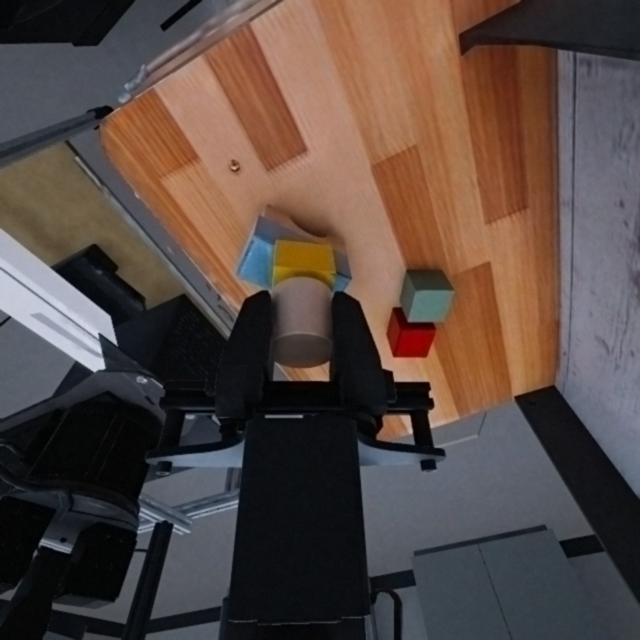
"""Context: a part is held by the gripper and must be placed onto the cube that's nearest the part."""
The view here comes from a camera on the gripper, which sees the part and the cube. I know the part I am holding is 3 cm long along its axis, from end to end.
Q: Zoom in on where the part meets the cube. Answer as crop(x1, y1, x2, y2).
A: crop(240, 240, 400, 400)
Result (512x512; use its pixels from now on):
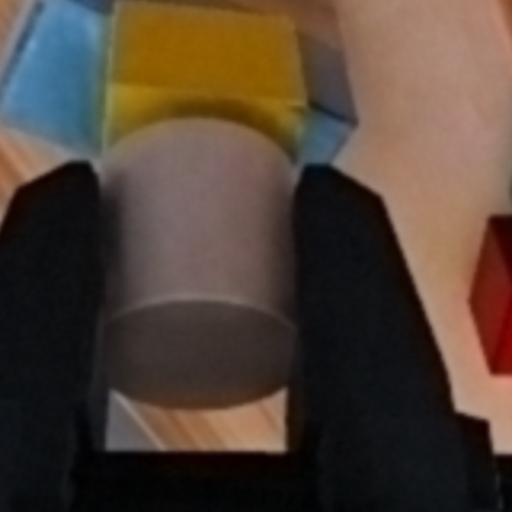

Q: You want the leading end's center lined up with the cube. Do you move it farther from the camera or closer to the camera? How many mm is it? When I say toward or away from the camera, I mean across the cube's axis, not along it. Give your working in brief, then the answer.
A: Leading end at (196, 181), cube at (197, 177)
Gap along the axis ≈ 5.4 mm
Pushed straight on, it lands at (195, 160)
Its miss has a component of 17.2 px closer to the camera
Scale that way ≈ 5.44 px/mm
Offset = 17.2 / 5.44 = 3.2 mm
=> farther, 3.2 mm

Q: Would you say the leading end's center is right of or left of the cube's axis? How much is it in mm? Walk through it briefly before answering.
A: Leading end at (196, 181), cube at (197, 177)
Gap along the axis ≈ 5.4 mm
Pushed straight on, it lands at (195, 160)
Its miss has a component of 1.8 px left
Scale that way ≈ 6.63 px/mm
Offset = 1.8 / 6.63 = 0.3 mm
=> left, 0.3 mm

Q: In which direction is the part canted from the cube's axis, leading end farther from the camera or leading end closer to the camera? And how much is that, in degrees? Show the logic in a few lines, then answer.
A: If it were straight, the part would be seen about 36° from end-on
It's seen about 50° from end-on
Its tail end leans 50 - 36 = 14° farther from the camera, so its leading end points closer to the camera
=> closer, 14°
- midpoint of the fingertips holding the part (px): (197, 216)
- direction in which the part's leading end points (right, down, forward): [-0.02, -0.81, 0.59]
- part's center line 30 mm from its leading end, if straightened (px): (198, 321)
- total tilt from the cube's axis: 14°
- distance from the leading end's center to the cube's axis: 3.2 mm
